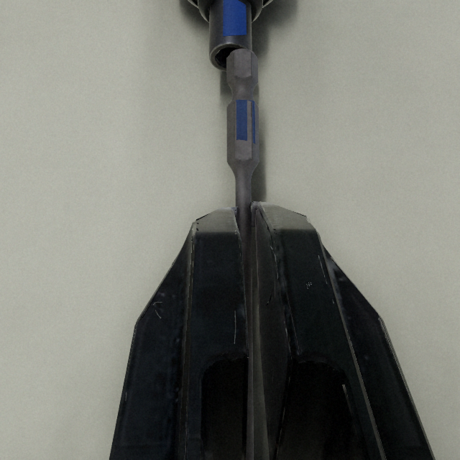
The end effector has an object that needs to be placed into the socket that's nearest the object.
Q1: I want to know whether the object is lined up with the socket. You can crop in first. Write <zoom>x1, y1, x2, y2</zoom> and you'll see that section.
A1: <zoom>130, 0, 370, 240</zoom>
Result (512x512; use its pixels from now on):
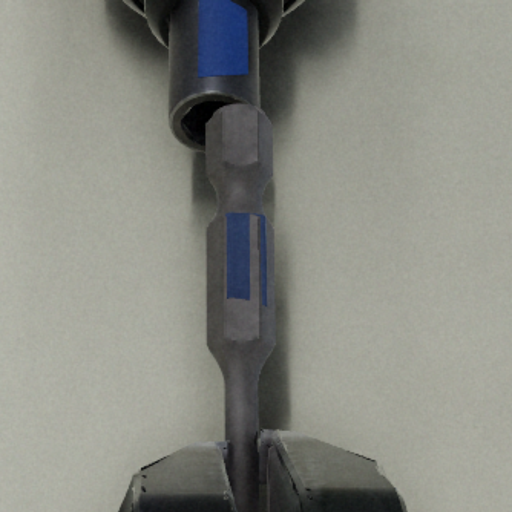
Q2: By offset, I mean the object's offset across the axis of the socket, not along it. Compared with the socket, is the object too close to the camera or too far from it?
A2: Too close
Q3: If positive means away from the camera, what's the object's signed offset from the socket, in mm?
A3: -5.1 mm
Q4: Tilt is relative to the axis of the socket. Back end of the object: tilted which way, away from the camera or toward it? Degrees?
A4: Away from the camera, 12°
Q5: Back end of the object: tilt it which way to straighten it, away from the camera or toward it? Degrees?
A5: Toward the camera, 12°
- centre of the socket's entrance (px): (214, 124)
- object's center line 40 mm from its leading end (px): (242, 486)
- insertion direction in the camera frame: [0.00, -0.93, 0.36]
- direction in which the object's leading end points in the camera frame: [0.00, -0.99, 0.16]
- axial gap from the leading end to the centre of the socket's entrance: 3.2 mm
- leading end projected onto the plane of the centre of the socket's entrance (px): (238, 91)
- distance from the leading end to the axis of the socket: 5.7 mm
